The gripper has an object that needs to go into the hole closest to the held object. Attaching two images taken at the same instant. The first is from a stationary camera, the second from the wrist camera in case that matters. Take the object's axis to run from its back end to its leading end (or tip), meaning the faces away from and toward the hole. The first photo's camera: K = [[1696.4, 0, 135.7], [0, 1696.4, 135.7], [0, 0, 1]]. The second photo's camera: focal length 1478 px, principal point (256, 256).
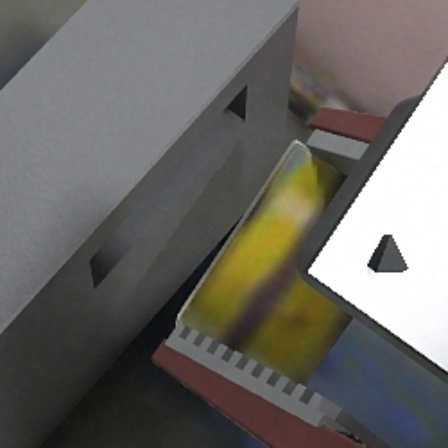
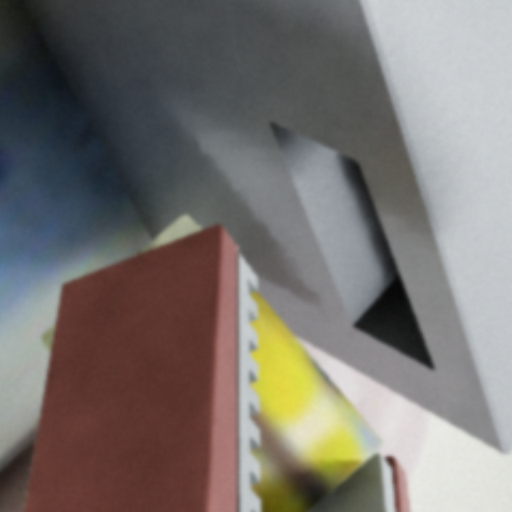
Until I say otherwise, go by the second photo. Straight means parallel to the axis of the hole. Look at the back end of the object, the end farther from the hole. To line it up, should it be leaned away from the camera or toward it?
Toward it
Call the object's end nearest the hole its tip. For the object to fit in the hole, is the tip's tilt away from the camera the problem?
No
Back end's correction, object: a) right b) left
a
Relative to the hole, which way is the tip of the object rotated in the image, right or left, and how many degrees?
Right, 6 degrees
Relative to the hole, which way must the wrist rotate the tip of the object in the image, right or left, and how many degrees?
Left, 6 degrees
